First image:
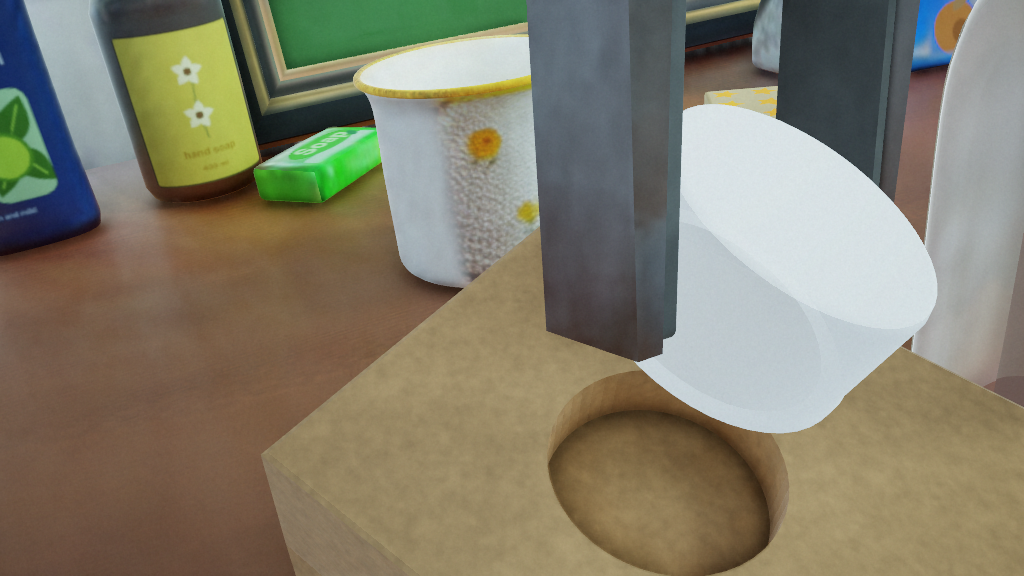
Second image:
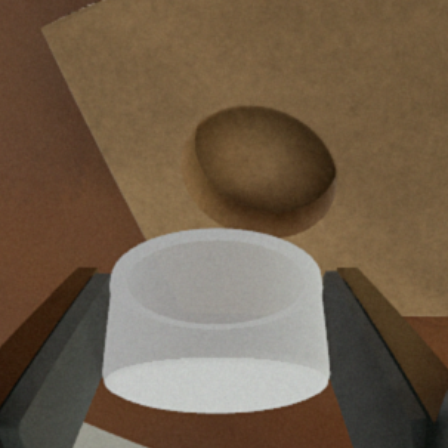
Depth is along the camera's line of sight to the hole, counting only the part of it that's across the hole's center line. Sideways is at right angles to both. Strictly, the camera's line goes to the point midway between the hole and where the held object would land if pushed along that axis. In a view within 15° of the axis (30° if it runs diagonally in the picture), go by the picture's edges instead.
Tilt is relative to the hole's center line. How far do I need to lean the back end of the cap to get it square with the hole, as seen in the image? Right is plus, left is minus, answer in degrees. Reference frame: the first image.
-19°
